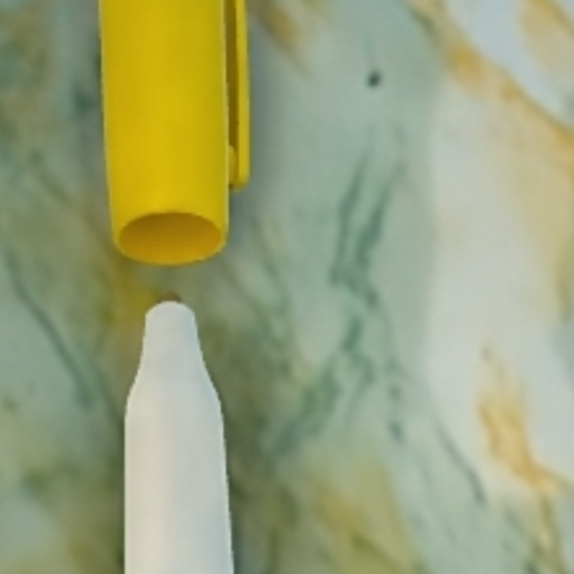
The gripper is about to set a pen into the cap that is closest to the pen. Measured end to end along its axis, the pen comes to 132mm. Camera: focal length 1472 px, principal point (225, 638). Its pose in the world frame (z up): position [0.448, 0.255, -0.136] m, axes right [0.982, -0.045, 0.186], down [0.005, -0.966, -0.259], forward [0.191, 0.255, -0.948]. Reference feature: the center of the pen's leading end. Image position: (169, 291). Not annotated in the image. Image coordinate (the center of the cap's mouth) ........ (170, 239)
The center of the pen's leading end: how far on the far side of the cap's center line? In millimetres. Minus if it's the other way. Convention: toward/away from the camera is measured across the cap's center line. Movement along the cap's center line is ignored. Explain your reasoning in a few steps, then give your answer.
Leading end at (169, 291), cap at (170, 239)
Gap along the axis ≈ 8.5 mm
Pushed straight in, it lands at (165, 204)
Its miss has a component of 35.1 px toward the camera
Scale that way ≈ 5.75 px/mm
Offset = 35.1 / 5.75 = 6.1 mm
Answer: -6.1
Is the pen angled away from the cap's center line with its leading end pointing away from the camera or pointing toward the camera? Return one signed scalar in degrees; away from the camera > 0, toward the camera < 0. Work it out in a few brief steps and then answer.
If it were straight, the pen would be seen about 62° from end-on
It's seen about 54° from end-on
Its back end leans 62 - 54 = 8° toward the camera, so its leading end points away from the camera
Answer: +8
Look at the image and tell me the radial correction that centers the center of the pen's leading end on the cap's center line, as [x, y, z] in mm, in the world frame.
[1.3, 0.1, -6.0]
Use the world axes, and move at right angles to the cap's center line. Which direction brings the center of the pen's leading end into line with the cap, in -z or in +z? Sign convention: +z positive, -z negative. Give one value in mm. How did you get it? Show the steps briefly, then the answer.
Move right ≈ 0.3 mm, along [0.99, 0.00, 0.17]
Move away from the camera ≈ 6.1 mm, along [0.17, 0.01, -0.99]
z: 0.3 × 0.17 + 6.1 × -0.99 = -6.0 mm
Answer: -6.0
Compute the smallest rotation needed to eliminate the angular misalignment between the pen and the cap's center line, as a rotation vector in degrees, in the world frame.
[8, 0, 1]
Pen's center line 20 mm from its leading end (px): (176, 494)
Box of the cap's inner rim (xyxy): [119, 212, 220, 264]
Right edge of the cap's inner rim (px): (220, 237)
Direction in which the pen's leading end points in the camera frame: [-0.04, -0.92, 0.38]
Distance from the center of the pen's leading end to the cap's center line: 6.1 mm
